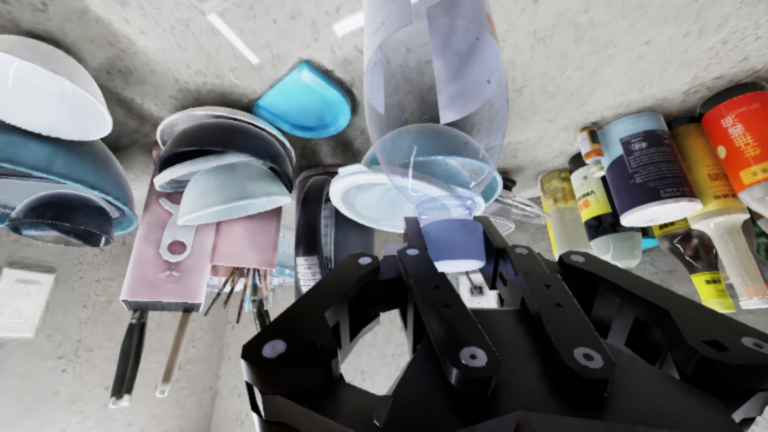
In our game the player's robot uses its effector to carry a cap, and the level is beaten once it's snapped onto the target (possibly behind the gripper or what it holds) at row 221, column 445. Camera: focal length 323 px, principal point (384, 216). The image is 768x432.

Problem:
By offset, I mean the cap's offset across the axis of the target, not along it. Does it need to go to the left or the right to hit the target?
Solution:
left

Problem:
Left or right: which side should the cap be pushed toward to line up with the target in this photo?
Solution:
left
